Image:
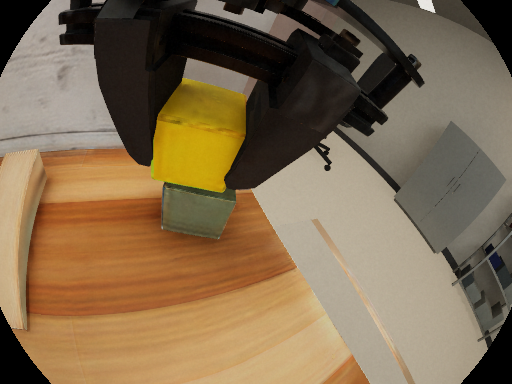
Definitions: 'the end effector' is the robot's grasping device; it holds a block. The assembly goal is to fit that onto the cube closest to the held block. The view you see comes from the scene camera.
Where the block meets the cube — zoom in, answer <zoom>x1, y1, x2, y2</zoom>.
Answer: <zoom>60, 40, 260, 240</zoom>
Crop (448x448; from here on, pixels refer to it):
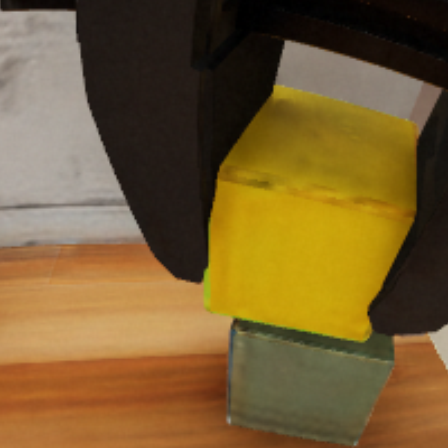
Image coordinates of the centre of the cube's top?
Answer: [321, 294]
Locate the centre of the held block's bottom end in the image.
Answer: [296, 269]
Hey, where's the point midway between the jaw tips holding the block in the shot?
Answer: [302, 247]
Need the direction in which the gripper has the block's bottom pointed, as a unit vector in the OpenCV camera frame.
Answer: [-0.40, 0.55, 0.73]
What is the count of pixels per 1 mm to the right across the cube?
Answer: 5.0
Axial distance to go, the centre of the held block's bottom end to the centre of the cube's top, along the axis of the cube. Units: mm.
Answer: 4.7 mm
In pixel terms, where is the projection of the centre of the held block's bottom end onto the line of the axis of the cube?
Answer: [326, 275]
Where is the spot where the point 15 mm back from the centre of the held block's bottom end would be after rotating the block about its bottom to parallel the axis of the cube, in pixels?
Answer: [313, 198]
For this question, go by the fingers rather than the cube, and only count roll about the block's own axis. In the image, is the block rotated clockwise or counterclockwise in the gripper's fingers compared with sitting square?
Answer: counterclockwise
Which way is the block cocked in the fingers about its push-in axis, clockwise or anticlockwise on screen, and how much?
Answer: anticlockwise, 2°
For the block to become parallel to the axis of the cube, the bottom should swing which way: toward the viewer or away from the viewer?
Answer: toward
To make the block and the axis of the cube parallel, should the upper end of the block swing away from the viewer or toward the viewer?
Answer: away
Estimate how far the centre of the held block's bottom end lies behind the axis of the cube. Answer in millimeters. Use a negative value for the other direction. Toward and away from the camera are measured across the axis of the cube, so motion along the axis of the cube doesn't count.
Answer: -0.4
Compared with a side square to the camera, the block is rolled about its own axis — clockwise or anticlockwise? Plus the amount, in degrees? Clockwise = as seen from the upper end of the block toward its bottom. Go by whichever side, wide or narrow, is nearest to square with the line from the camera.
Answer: 1 degree anticlockwise
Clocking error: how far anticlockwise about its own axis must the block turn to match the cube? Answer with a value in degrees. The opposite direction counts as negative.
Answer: -2
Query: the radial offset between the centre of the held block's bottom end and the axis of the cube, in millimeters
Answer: 6.0
